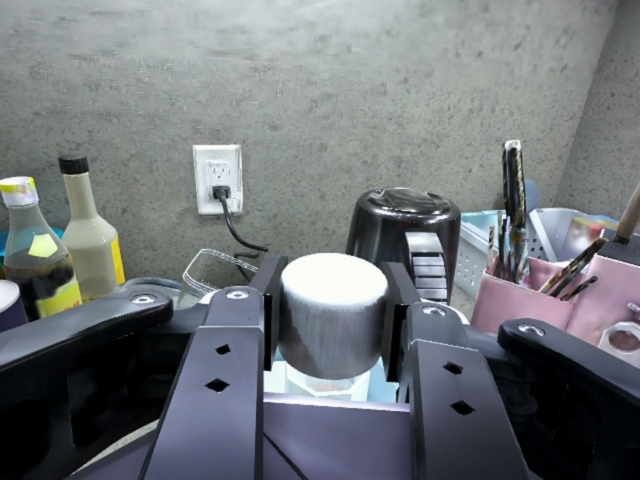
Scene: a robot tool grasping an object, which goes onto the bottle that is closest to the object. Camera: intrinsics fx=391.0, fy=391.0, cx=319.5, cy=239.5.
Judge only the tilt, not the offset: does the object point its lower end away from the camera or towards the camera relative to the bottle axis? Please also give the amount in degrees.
0°
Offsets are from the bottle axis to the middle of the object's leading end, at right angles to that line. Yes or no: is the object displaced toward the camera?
No
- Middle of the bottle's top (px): [326, 363]
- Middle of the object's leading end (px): [329, 342]
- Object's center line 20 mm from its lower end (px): [334, 287]
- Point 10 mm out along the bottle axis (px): [328, 337]
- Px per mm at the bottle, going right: 3.2
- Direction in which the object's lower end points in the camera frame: [-0.06, 0.91, 0.42]
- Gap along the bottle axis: 6 mm
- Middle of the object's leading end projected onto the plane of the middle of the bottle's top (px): [328, 357]
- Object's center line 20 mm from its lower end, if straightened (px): [333, 287]
